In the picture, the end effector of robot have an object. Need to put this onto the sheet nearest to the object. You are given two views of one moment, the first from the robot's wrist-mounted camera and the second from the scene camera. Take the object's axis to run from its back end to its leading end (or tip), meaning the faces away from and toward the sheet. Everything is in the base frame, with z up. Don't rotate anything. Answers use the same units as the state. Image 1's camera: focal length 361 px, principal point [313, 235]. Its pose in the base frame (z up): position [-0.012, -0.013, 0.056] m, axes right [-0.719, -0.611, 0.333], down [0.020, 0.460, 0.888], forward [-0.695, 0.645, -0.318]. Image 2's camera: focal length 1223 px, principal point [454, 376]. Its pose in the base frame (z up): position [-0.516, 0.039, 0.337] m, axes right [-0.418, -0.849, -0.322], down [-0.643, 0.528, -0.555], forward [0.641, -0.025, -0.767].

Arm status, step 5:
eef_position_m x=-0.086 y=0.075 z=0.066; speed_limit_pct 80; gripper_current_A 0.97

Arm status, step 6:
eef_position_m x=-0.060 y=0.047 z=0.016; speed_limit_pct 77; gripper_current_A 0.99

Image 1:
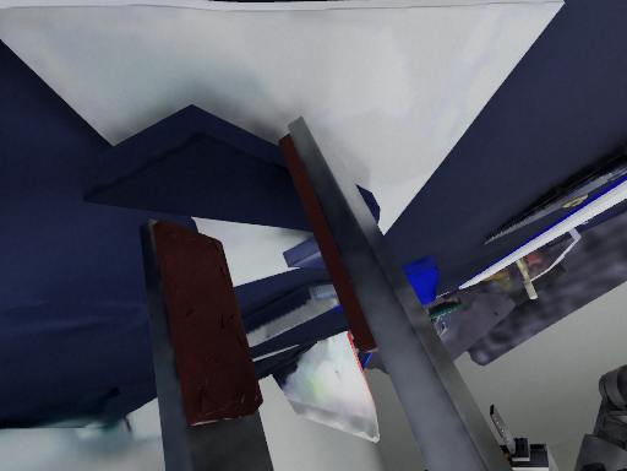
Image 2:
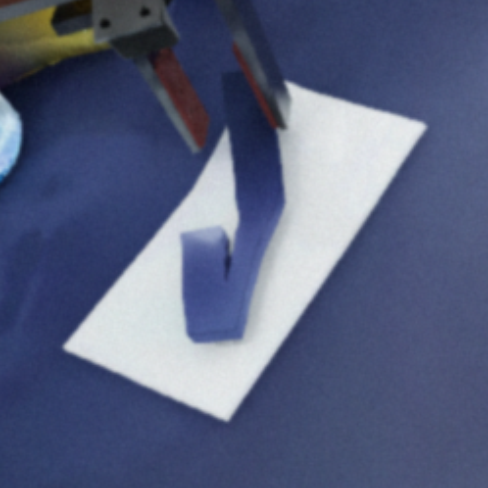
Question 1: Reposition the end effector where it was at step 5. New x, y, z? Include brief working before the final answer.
Now at x=-0.060 y=0.047 z=0.016
Move by x=-0.026 y=0.028 z=0.050
x: -0.060 - 0.026 = -0.086
y: 0.047 + 0.028 = 0.075
z: 0.016 + 0.050 = 0.066
=> x=-0.086 y=0.075 z=0.066
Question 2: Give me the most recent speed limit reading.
77%
